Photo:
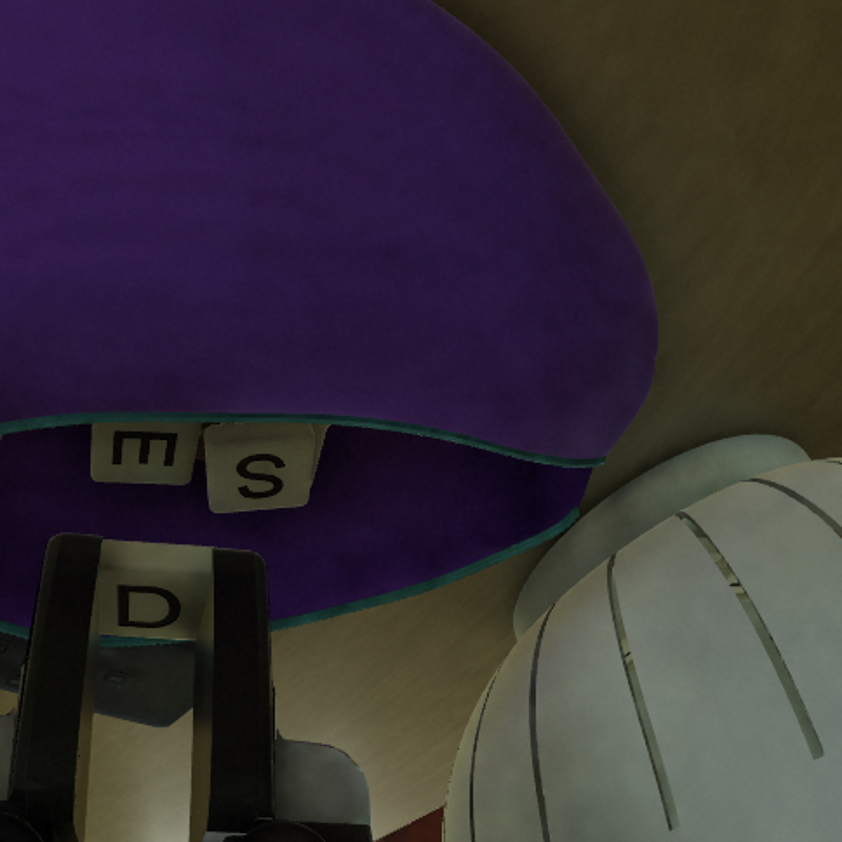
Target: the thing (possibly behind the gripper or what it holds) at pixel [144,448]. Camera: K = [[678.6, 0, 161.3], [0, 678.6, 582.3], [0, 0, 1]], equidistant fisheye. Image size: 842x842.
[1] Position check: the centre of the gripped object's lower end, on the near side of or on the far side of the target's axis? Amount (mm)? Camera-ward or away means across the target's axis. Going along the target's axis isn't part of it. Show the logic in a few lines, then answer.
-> Leading end at (151, 580), target at (144, 448)
Gap along the axis ≈ 30.0 mm
Pushed straight on, it lands at (145, 441)
Its miss has a component of 6.5 px to the near side
Scale that way ≈ 4.2 px/mm
Offset = 6.5 / 4.2 = 1.5 mm
Answer: 1.5 mm to the near side
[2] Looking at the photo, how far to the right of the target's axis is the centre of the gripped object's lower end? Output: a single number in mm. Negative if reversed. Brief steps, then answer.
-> Leading end at (151, 580), target at (144, 448)
Gap along the axis ≈ 30.0 mm
Pushed straight on, it lands at (145, 441)
Its miss has a component of 1.1 px right
Scale that way ≈ 5.7 px/mm
Offset = 1.1 / 5.7 = 0.2 mm
Answer: 0.2
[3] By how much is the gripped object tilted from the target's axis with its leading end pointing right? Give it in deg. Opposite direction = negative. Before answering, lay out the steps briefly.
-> Leading end at (151, 580)
10 mm back along its center line: (148, 639)
If it were straight, that would be at (154, 638)
The difference has a component of 6.2 px left
At about 7.26 px/mm, that's 6.2 / 7.26 = 0.9 mm
Its tail end leans asin(0.9 / 10) = 5° that way, so its leading end points right
Answer: 5
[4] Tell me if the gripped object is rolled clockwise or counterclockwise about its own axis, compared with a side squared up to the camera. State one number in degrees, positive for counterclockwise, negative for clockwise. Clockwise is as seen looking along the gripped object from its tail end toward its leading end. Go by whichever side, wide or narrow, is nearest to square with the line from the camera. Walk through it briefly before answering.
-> Across its leading end, its midline runs from (87, 575) to (215, 584)
Square to the camera, that would run from (87, 576) to (215, 583)
So it's rolled about 1° clockwise
Answer: -1
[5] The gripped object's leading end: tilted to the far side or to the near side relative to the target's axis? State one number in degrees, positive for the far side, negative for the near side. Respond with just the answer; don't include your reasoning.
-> -2
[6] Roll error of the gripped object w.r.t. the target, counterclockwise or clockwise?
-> counterclockwise
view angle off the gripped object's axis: 55 deg
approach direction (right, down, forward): [-0.05, -0.81, 0.59]
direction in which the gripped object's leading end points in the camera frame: [0.04, -0.82, 0.57]
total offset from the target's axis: 1.6 mm
